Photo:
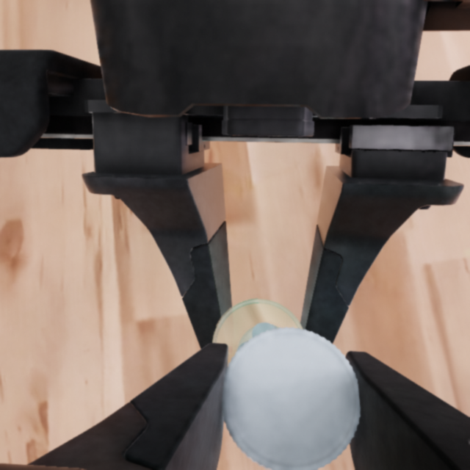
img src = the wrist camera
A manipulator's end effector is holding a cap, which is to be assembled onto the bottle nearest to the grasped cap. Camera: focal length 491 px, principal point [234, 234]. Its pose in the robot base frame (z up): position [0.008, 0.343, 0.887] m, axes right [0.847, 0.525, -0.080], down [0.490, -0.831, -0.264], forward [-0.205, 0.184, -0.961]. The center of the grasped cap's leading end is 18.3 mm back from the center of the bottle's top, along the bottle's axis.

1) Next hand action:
Tilt the cap's rear end 4° to the left and 11° toward the bottom of the picture, pivoting on its bottom. Shift the cap 6.2 mm to the left and 11.2 mm toward the top of the picture. Then guide it straight on.

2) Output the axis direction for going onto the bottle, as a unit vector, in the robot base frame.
[0.00, 0.00, -1.00]

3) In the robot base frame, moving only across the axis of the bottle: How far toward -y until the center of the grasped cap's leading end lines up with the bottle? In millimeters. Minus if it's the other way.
-6.3

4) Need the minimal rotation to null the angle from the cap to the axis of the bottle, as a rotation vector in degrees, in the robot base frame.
[11, 3, 0]

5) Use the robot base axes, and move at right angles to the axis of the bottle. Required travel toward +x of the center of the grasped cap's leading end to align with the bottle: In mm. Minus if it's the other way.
-11.2

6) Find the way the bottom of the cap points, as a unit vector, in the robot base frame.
[0.05, -0.19, -0.98]
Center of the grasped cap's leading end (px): [288, 400]
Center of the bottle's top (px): [258, 346]
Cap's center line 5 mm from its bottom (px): [290, 396]
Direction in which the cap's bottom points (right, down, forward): [0.02, 0.44, 0.90]
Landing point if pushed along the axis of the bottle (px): [286, 395]
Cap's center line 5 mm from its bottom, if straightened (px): [288, 401]
